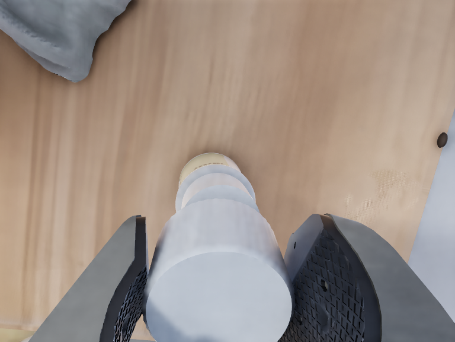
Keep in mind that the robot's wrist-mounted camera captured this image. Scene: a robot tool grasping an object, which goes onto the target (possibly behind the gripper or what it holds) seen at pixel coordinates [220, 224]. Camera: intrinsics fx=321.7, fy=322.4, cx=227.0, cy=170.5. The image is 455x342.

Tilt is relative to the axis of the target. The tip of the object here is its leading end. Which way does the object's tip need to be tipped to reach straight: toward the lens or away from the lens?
Away from the lens, by 8°.

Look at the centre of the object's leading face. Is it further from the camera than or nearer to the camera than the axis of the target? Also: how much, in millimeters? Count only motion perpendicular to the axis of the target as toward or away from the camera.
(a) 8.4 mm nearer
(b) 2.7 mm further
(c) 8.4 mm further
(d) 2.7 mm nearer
d

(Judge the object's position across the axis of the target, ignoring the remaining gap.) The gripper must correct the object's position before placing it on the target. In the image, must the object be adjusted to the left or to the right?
To the right

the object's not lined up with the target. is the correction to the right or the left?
to the right

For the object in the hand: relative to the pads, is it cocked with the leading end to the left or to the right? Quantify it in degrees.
0°

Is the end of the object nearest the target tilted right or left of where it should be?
right

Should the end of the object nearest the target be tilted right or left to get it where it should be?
left

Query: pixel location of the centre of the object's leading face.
(217, 253)

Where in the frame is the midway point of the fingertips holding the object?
(220, 223)

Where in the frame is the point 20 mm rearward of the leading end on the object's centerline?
(219, 301)

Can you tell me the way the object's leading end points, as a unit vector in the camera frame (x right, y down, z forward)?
[-0.06, -0.35, 0.94]

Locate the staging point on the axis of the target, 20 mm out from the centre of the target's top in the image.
(226, 246)

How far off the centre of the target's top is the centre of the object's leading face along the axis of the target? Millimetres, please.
29.0 mm

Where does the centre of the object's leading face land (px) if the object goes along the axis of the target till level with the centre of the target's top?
(211, 220)

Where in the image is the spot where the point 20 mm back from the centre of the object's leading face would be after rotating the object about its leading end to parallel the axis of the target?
(223, 290)

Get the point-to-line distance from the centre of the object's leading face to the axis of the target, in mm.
4.3 mm
